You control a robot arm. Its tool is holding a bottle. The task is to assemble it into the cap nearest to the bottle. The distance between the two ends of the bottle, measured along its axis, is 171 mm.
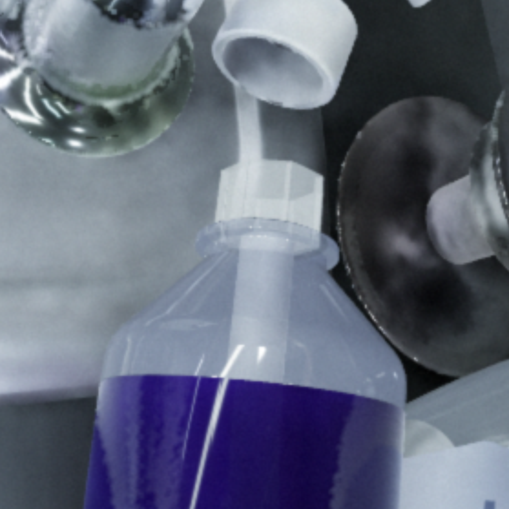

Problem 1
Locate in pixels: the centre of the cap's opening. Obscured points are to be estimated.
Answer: (271, 72)
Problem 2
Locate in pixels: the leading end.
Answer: (273, 182)
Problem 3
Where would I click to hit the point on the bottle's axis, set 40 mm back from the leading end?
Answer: (250, 415)
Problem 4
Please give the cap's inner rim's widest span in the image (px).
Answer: 109 px
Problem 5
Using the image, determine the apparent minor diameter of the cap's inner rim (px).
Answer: 56 px
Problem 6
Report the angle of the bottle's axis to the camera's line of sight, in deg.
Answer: 65.4°
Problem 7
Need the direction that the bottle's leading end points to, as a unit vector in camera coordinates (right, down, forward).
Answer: [0.09, -0.90, 0.43]
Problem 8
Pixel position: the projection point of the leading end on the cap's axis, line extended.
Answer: (231, 163)
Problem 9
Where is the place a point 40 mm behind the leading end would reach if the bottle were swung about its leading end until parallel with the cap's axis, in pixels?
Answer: (183, 399)
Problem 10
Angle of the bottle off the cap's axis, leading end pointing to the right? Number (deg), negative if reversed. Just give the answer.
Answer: -15.2
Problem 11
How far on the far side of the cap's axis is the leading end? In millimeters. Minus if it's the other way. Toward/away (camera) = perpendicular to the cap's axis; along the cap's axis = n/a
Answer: 0
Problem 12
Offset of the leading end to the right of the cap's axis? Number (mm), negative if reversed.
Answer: 8
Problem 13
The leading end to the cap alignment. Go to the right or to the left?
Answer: left
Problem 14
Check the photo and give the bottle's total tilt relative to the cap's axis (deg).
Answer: 15.5°
